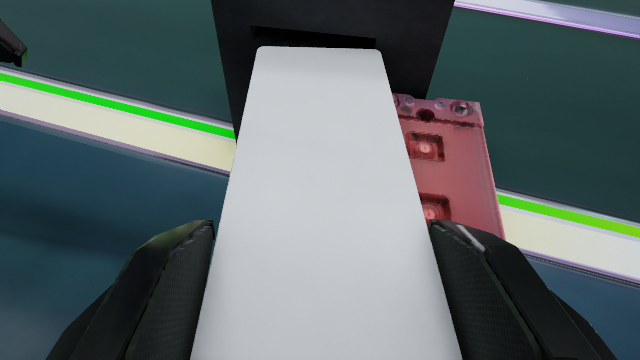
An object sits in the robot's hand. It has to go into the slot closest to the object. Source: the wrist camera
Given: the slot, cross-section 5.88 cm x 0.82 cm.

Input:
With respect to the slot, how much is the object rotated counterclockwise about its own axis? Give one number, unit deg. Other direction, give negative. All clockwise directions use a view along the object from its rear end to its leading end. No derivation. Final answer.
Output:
0
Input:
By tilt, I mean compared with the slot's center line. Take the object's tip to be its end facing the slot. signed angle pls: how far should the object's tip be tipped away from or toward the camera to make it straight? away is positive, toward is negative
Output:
-8°
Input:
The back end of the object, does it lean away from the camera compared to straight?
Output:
No
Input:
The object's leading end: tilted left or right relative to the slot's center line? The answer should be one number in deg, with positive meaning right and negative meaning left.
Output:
-7
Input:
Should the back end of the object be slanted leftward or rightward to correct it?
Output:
It should be slanted leftward.
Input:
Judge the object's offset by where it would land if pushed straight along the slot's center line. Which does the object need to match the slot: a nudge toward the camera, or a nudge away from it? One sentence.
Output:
It needs a nudge toward the camera.
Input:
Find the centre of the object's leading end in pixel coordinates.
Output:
[319, 52]
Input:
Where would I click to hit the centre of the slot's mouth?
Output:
[312, 39]
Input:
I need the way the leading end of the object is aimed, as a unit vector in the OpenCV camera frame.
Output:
[-0.01, -0.69, 0.72]
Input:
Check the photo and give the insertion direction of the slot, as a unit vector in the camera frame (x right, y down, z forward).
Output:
[0.13, -0.76, 0.63]
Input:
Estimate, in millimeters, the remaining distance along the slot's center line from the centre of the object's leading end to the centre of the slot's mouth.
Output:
6 mm
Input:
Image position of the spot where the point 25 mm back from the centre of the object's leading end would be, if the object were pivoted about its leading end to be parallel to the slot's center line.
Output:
[311, 85]
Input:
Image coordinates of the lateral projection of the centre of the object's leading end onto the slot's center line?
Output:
[310, 46]
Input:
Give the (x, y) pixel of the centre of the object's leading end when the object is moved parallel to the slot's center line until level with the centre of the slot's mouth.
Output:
[320, 45]
